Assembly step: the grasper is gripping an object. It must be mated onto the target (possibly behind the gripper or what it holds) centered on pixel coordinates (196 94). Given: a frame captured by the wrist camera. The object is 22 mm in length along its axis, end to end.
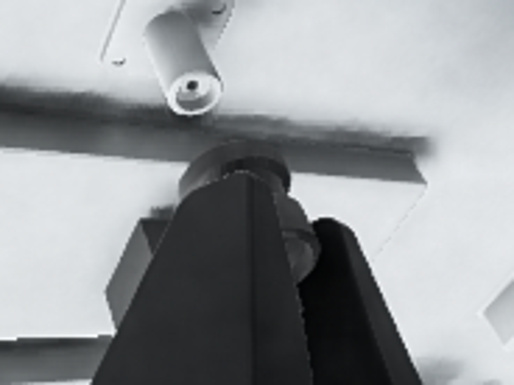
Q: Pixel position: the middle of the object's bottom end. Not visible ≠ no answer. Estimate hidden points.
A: (231, 178)
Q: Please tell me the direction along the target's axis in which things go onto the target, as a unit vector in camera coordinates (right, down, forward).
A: [-0.34, -0.71, 0.61]
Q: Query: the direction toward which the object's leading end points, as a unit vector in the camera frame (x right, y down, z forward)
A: [-0.33, -0.72, 0.61]
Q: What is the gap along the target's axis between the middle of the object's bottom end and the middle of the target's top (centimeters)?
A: 1.9
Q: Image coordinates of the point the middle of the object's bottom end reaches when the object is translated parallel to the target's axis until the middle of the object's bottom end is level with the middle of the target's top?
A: (190, 88)
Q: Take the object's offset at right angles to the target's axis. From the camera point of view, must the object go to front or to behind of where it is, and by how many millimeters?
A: To behind, 2 mm
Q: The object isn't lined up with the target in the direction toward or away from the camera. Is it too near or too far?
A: Too near
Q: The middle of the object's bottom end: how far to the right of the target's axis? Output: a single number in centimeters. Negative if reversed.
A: 0.0
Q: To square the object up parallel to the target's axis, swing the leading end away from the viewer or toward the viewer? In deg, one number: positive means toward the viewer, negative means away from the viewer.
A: 0
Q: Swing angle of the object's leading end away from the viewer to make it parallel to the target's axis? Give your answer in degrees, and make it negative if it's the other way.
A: 0
